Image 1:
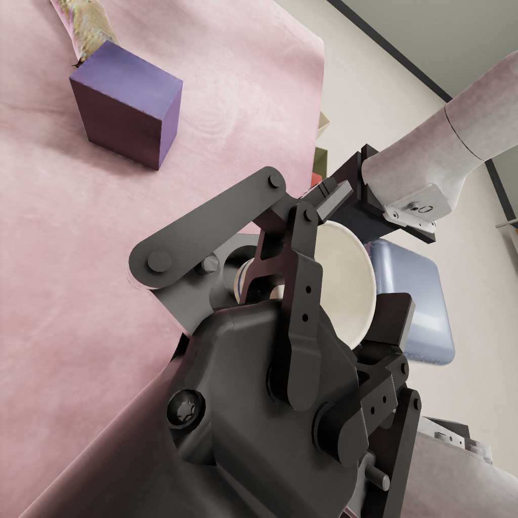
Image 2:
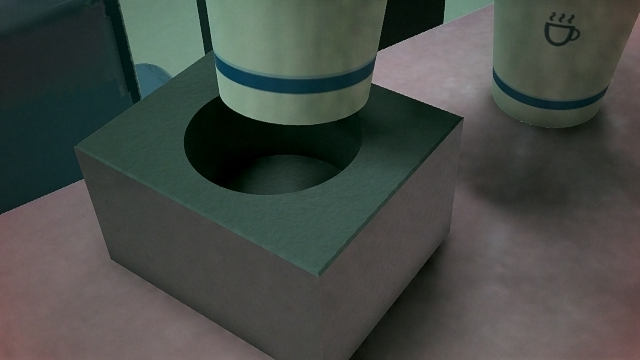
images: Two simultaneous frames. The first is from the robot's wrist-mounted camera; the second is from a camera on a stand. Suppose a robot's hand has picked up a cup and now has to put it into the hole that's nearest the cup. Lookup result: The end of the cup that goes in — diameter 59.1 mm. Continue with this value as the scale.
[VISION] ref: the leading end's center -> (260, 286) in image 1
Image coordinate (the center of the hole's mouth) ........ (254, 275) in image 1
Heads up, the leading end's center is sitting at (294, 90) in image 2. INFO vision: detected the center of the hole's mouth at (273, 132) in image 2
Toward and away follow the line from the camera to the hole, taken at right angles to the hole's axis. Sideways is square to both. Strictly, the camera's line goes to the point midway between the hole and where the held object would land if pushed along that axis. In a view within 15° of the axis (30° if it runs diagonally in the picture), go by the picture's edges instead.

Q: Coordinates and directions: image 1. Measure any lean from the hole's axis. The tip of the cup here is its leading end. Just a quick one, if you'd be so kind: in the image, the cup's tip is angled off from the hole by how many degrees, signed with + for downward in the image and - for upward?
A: -11°
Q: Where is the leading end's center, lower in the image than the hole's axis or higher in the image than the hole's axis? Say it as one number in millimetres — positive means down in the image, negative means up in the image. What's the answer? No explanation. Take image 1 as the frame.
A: 11.3
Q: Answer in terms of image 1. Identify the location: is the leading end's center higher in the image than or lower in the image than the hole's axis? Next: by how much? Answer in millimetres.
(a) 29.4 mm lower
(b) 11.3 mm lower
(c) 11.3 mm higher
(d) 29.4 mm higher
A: b
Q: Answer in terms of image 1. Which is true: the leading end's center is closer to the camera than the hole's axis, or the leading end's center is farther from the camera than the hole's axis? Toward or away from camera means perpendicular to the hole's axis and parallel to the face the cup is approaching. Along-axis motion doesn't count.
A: closer
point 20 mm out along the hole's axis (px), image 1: (263, 270)
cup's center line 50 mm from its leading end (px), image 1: (295, 286)
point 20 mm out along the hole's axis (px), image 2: (269, 85)
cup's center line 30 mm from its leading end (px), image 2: (296, 7)
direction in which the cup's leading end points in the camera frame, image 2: [-0.04, 0.85, 0.53]
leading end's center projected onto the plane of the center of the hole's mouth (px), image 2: (295, 114)
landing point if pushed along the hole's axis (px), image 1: (256, 288)
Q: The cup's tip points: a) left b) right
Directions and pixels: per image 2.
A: a
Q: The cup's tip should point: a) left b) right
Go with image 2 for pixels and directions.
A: b
